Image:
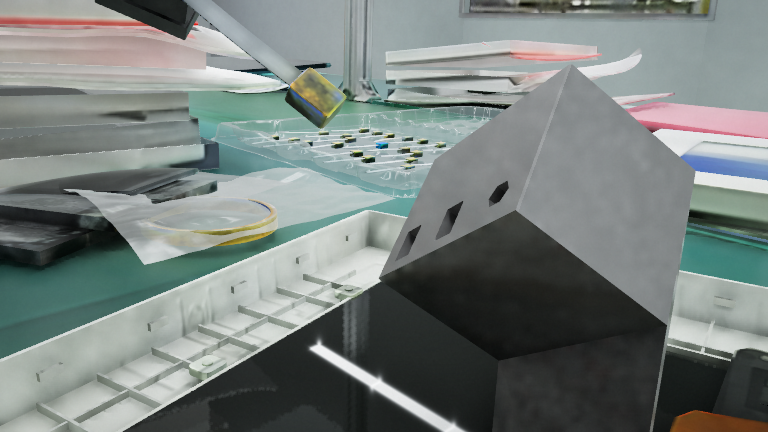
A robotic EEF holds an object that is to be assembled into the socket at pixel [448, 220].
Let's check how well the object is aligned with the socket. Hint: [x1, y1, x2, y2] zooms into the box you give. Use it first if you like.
[210, 0, 530, 320]
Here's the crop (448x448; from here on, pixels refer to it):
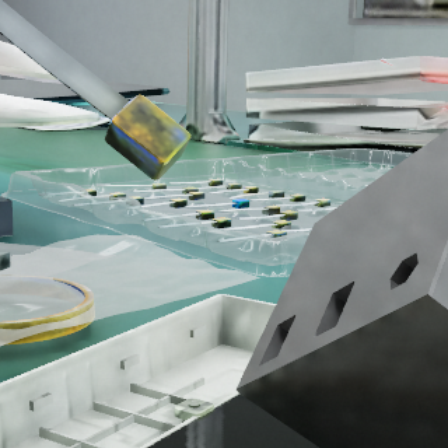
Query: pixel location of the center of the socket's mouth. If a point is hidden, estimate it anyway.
[334, 309]
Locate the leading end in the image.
[174, 158]
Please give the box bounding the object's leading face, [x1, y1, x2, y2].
[155, 135, 193, 182]
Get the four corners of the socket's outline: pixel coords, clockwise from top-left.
[332, 293], [355, 280], [336, 326], [313, 338]
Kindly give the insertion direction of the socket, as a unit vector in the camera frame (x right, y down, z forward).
[0.79, 0.56, 0.25]
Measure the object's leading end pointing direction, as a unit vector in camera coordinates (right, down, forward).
[0.78, 0.63, 0.02]
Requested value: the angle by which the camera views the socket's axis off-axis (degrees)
71
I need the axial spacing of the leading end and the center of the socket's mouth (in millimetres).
35.5
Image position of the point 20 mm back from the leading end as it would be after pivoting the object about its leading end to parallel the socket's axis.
[74, 84]
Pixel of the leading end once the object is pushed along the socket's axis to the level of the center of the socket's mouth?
[337, 279]
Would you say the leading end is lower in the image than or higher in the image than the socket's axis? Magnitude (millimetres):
4.4 mm higher
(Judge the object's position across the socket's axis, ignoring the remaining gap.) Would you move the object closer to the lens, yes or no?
Yes
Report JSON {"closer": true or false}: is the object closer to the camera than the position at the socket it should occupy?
{"closer": false}
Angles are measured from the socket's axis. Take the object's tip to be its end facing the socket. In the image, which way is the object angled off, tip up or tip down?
Tip down
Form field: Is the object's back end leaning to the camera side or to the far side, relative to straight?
The back end leans 14° to the far side.
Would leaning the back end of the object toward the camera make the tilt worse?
No
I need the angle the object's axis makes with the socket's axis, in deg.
14
